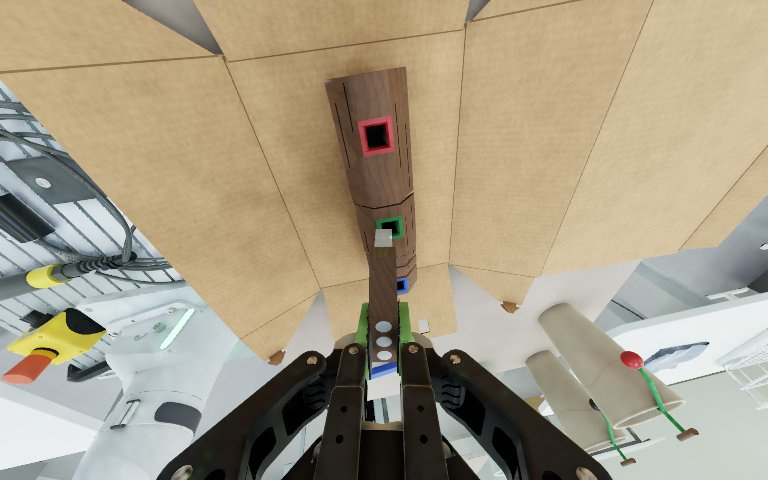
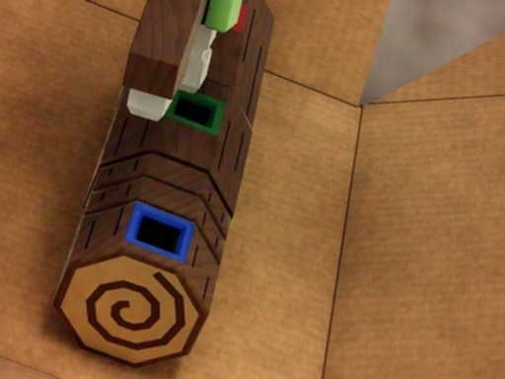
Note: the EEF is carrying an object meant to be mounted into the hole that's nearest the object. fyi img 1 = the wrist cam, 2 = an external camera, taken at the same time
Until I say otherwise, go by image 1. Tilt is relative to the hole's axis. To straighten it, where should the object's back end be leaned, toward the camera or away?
It should be leaned away from the camera.

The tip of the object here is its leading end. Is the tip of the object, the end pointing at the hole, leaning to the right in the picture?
Yes

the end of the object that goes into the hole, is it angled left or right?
right

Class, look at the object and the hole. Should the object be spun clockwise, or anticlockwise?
anticlockwise

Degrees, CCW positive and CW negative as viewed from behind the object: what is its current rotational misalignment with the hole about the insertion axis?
-6°

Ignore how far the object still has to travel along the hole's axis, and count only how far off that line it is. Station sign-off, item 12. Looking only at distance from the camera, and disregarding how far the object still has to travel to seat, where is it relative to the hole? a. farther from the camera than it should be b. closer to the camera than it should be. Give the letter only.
b

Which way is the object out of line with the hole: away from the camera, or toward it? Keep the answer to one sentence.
It is out of line toward the camera.

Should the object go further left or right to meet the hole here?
right

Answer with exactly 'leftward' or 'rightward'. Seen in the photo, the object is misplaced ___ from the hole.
leftward

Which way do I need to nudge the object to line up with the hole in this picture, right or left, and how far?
Right, 6.1 mm
